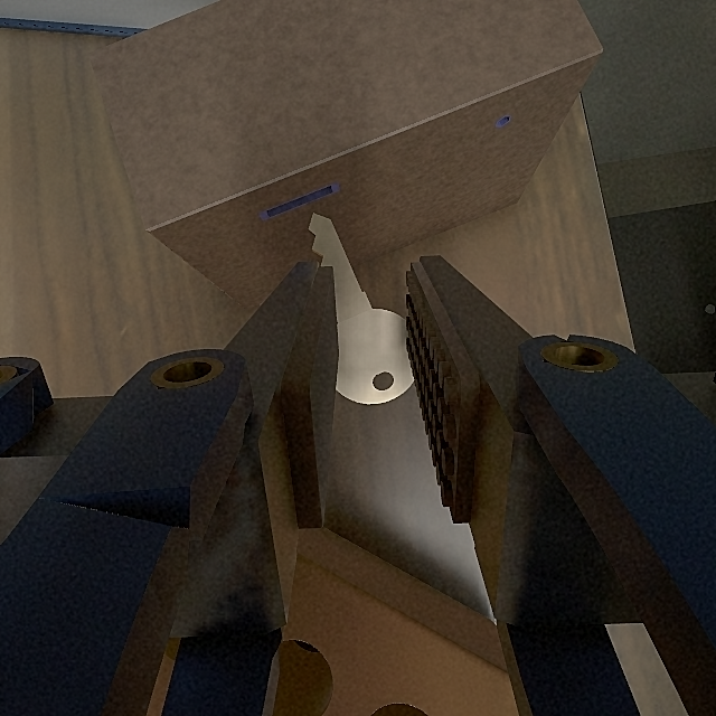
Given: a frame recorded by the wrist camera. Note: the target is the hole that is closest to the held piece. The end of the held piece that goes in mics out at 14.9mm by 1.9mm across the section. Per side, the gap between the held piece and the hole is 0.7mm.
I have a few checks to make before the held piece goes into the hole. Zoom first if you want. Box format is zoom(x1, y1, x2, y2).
zoom(130, 100, 500, 470)
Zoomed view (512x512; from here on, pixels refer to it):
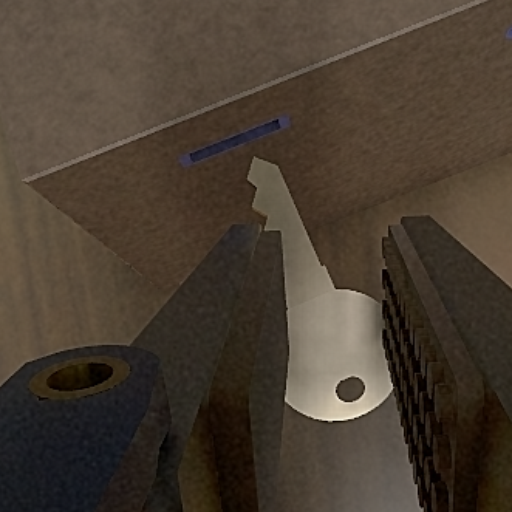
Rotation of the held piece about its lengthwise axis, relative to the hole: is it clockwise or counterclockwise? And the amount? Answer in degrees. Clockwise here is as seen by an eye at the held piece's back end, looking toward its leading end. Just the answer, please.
Clockwise, 0.9°
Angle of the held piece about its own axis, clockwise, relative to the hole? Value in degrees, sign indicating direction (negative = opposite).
0.9
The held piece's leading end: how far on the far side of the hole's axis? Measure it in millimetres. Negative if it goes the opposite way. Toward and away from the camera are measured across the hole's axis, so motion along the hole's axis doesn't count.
-3
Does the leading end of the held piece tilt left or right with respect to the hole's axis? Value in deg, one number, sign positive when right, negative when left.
-0.7
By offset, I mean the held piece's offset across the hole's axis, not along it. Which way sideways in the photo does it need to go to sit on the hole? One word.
left
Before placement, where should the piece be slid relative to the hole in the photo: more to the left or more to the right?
It should be slid more to the left.
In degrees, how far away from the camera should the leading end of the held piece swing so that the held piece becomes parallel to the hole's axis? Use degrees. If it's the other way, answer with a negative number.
5.6
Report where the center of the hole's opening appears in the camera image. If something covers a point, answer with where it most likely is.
[234, 141]
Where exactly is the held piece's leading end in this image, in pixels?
[255, 158]
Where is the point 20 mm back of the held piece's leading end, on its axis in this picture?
[300, 269]
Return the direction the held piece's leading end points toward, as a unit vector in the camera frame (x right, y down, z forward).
[-0.37, -0.93, 0.06]
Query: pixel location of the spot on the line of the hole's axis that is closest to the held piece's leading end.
[246, 170]
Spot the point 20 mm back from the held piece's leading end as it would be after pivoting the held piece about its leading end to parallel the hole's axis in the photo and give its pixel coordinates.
[298, 267]
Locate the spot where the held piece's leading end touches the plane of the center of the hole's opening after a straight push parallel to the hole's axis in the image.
[243, 128]
